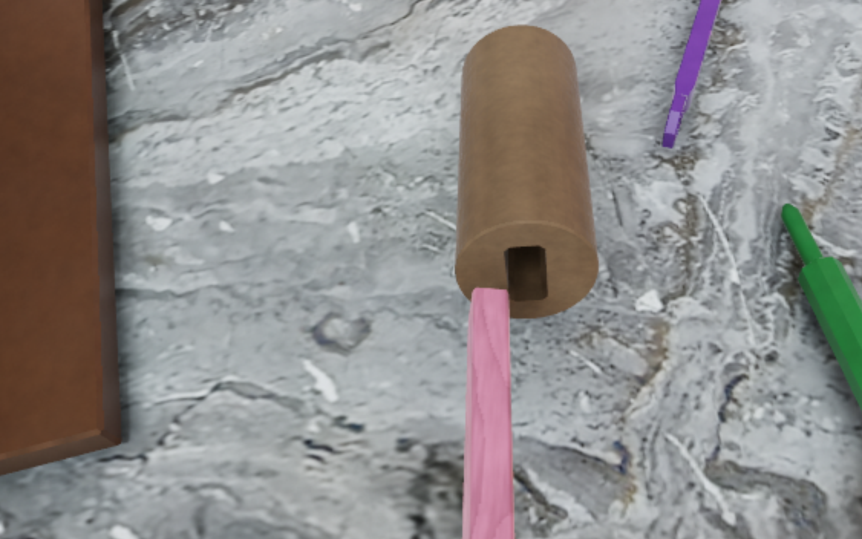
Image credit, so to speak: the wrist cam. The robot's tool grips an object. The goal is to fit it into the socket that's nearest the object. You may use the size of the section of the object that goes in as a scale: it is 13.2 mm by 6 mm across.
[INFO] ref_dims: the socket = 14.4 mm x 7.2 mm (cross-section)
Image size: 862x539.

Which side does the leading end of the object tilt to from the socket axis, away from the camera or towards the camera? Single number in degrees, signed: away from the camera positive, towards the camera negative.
0

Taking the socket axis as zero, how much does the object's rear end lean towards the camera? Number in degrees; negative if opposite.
0

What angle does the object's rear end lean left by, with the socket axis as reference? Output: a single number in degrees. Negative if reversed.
0

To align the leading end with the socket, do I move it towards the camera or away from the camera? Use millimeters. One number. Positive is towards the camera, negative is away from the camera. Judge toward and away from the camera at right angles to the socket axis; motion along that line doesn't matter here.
-2

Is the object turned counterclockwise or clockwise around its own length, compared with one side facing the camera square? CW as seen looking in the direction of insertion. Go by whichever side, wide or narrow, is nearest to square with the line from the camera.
Clockwise

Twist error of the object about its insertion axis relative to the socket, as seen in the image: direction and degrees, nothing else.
clockwise 12°
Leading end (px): [487, 303]
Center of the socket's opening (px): [526, 274]
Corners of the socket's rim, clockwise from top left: [503, 247], [545, 245], [548, 299], [509, 301]
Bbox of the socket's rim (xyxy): [503, 245, 548, 301]
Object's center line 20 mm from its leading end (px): [487, 403]
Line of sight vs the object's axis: 50°
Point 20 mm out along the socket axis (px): [530, 365]
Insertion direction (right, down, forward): [0.01, -0.80, 0.60]

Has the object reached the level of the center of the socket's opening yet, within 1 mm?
No
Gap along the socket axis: 9 mm
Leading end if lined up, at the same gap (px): [528, 312]
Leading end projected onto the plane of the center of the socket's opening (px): [487, 266]
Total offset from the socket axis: 7 mm
